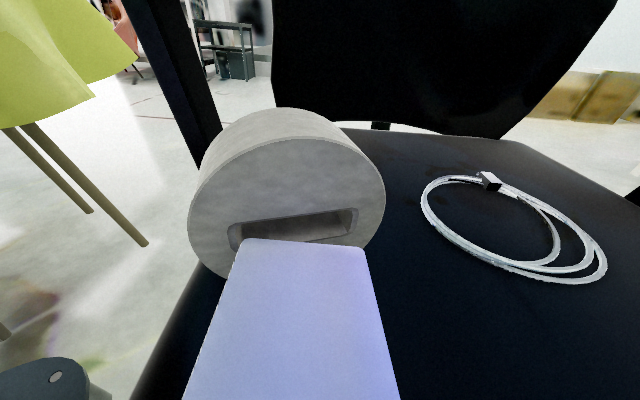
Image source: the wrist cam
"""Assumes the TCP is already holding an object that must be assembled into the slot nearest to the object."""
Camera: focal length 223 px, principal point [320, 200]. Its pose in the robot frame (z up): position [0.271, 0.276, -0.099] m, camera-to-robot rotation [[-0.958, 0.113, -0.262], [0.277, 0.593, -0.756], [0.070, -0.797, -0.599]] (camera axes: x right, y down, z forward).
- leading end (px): [303, 250]
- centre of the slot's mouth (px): [298, 230]
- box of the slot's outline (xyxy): [233, 208, 354, 252]
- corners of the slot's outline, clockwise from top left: [233, 225], [354, 208], [349, 233], [239, 252]
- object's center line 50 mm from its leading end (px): [296, 378]
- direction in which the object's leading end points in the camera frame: [-0.02, -0.56, 0.83]
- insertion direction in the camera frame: [-0.28, -0.59, 0.76]
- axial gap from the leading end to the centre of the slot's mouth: 12.8 mm
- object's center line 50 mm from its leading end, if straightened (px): [339, 373]
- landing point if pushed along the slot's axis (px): [298, 232]
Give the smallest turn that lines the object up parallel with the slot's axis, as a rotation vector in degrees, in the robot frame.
[-3, 0, 15]
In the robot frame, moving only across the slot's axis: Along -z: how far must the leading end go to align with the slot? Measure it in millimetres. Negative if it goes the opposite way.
-1.6
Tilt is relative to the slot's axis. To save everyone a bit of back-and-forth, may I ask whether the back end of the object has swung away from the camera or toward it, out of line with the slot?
Toward
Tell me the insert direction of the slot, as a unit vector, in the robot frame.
[0.00, -1.00, 0.00]
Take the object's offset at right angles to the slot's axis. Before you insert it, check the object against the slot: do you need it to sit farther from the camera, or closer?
Closer
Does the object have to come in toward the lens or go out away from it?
in
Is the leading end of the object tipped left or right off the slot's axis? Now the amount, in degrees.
right, 14°
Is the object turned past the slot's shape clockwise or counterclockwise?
clockwise
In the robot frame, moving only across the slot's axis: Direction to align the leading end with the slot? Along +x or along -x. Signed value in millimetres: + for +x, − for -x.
0.2
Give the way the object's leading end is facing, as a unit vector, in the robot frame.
[-0.26, -0.96, -0.05]
